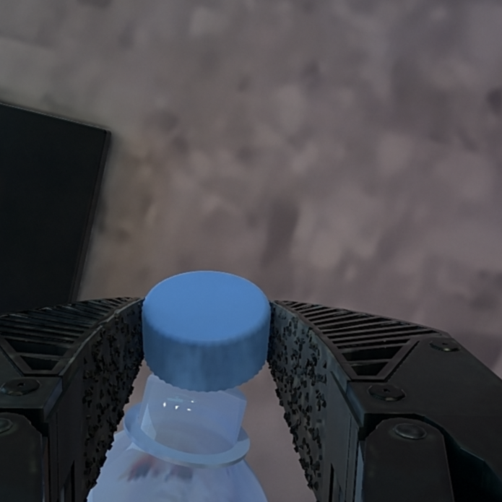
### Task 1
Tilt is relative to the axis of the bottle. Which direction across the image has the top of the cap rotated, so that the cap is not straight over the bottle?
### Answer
Left
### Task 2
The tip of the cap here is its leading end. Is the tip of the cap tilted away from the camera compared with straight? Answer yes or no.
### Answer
yes
